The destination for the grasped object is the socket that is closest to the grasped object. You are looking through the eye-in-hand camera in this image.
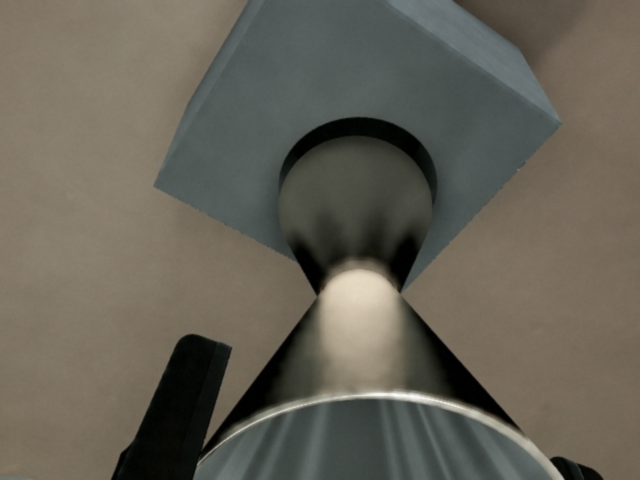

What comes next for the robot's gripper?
Swing the grasped object's tail end 13° away from the camera, pivoting on its leading end. Move the grasped object 0.9 mm right and 3.3 mm towards the camera. Then guide it straight in.
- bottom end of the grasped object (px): (354,210)
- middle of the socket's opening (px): (357,189)
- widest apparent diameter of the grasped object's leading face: 153 px
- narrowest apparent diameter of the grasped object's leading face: 143 px
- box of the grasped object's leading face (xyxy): [278, 135, 431, 279]
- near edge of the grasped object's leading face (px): (352,135)
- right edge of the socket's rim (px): (437,186)
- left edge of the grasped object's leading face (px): (278,213)
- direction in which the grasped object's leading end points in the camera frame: [0.03, -0.38, 0.92]
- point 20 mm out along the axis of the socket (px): (359,233)
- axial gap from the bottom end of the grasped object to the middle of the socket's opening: 4.7 mm
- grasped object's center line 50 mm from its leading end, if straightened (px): (359,345)
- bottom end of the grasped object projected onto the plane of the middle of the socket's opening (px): (354,200)
